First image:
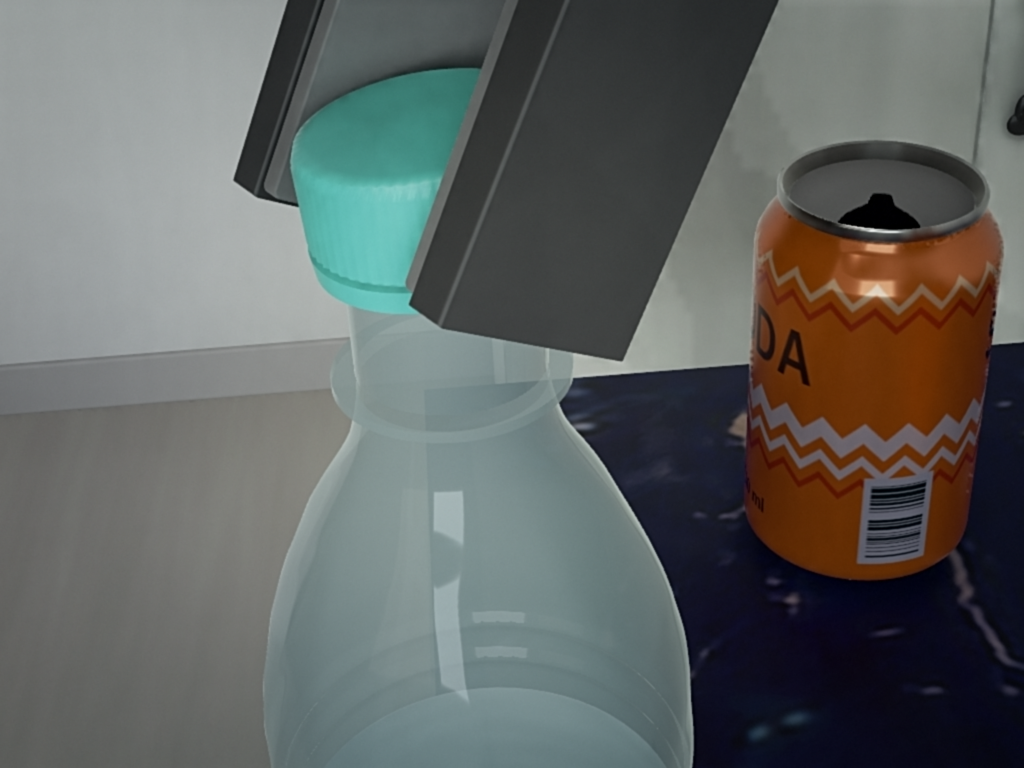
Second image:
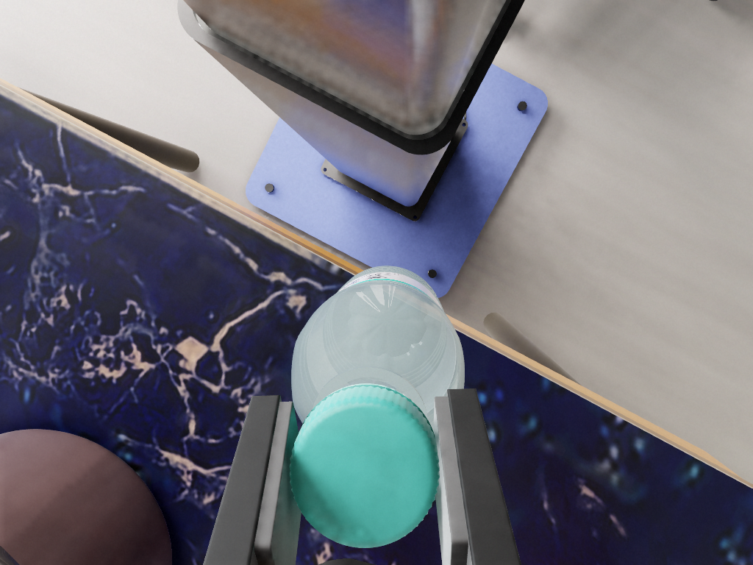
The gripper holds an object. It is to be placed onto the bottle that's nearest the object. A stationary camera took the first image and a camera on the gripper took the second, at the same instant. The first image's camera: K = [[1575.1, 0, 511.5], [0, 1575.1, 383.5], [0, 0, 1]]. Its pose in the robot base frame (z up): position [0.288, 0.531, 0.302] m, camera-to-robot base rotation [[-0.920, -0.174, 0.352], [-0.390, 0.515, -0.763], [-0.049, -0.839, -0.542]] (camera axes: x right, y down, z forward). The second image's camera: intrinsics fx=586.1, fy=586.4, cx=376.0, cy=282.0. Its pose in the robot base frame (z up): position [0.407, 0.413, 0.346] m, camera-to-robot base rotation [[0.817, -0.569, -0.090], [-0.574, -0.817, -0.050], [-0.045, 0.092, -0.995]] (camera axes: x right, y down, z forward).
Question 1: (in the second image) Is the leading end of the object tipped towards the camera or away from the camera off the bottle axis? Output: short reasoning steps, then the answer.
Leading end at [366, 452]
10 mm back along its center line: [365, 465]
If it were straight, that would be at [364, 469]
The difference has a component of 4.8 px towards the camera
At about 4.33 px/mm, that's 4.8 / 4.33 = 1.1 mm
Its rear end leans asin(1.1 / 10) = 6° that way, so its leading end points away from the camera
So: Away

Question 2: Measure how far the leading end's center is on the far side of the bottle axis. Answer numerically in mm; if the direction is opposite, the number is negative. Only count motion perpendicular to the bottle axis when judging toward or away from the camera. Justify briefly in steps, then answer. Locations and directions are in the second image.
The second image: leading end at [366, 452], bottle at [368, 426]
The first image: leading end at [444, 241], bottle at [451, 360]
Let g be the gap along the axis, d the offset away from the second image's camera, and s the offset to the right in the second image
s ≈ 0.6 mm
In the second image it looks 6.2 mm out along the axis: 0.33 g + 0.94 d - 0.01 s = 6.2
In the first image it looks 15.1 mm out along the axis: 0.85 g + 0.17 d + 0.5 s = 15.1
Solving: g = 17.3 mm, d = 0.5 mm
So: 0.5

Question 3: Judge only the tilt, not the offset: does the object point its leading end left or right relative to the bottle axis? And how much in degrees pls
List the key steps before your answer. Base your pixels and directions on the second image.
Leading end at [366, 452]
10 mm back along its center line: [365, 465]
If it were straight, that would be at [364, 469]
The difference has a component of 0.4 px right
At about 4.49 px/mm, that's 0.4 / 4.49 = 0.1 mm
Its rear end leans asin(0.1 / 10) = 1° that way, so its leading end points left
So: 1° left

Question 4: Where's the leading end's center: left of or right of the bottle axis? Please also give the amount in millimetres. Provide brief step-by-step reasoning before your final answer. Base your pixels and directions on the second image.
Leading end at [366, 452], bottle at [368, 426]
Gap along the axis ≈ 17.2 mm
Pushed straight on, it lands at [370, 428]
Its miss has a component of 2.4 px right
Scale that way ≈ 3.72 px/mm
Offset = 2.4 / 3.72 = 0.6 mm
So: 0.6 mm right
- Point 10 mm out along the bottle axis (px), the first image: [446, 294]
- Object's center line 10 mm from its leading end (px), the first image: [429, 170]
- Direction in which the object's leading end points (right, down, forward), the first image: [0.15, 0.81, 0.56]
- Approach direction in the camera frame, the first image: [0.05, 0.84, 0.54]
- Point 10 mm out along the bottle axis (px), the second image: [366, 439]
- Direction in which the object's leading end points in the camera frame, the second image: [0.02, 0.02, 1.00]
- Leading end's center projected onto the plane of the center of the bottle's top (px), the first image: [453, 357]

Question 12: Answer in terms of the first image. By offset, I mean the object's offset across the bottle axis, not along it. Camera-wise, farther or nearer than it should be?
Farther
